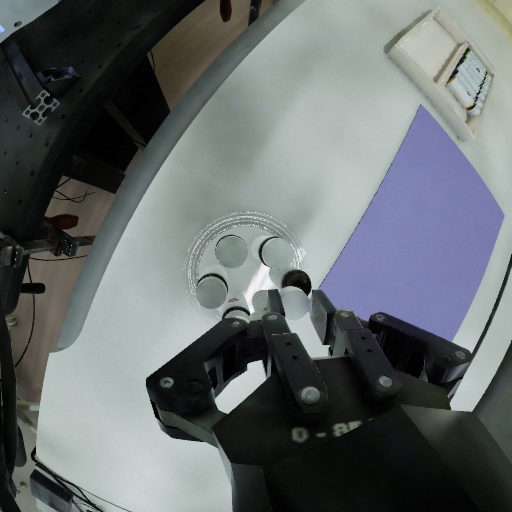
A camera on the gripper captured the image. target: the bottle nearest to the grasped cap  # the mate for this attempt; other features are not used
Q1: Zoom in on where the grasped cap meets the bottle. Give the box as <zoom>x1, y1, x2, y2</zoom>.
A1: <zoom>230, 240, 330, 340</zoom>
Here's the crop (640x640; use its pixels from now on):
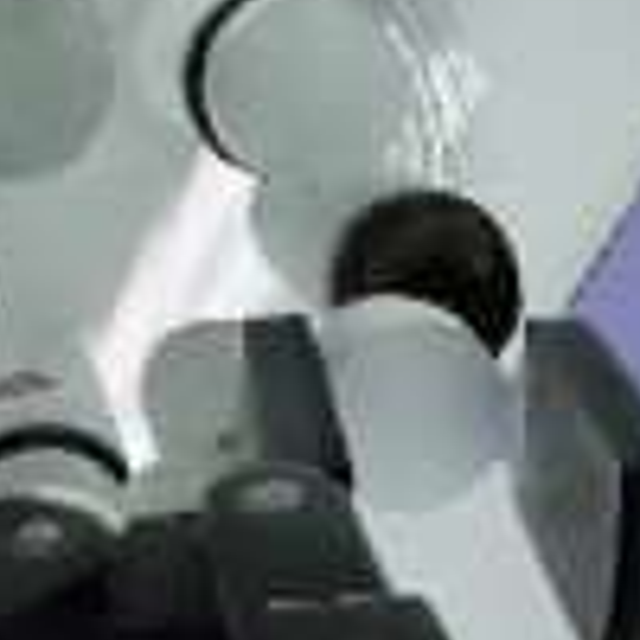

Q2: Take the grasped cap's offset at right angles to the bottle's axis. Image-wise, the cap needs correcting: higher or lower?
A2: Higher

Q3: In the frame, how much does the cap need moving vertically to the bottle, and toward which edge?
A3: 7 mm, toward the top edge

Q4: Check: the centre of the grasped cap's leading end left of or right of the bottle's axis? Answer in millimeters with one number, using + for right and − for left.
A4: -10

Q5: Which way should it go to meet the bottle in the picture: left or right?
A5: Right

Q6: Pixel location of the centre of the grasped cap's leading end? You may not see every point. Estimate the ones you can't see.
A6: [381, 386]

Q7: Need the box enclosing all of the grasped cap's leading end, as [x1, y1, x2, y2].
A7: [290, 295, 469, 474]

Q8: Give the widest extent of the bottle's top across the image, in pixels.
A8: 158 px

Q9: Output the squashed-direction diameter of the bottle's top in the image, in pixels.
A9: 144 px

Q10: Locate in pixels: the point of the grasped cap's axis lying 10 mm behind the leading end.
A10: [405, 411]

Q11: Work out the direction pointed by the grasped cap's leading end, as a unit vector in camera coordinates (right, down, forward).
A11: [-0.12, -0.09, 0.99]

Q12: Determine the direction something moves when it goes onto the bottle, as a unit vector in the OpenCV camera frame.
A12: [-0.12, -0.09, 0.99]

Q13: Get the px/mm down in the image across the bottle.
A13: 8.4

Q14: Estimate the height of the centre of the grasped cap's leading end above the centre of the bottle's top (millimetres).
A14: 8 mm

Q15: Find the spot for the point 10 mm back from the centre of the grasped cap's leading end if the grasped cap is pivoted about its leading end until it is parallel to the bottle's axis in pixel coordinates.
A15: [404, 410]

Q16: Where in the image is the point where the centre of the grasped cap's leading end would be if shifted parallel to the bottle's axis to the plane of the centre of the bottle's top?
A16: [364, 369]

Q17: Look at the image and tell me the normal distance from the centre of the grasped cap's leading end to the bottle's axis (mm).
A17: 12 mm

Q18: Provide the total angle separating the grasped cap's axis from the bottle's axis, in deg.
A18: 0.4°
